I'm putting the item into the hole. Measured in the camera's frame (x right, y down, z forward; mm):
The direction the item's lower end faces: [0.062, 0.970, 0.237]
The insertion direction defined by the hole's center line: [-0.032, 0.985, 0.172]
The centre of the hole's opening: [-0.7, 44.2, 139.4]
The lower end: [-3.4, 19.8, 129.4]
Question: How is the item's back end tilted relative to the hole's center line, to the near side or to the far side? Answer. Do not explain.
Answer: Near side
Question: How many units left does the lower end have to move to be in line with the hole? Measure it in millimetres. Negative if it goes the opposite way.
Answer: -4
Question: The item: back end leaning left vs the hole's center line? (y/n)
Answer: Yes
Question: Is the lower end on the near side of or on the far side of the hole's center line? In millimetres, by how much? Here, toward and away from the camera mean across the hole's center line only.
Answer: Near side, 6 mm
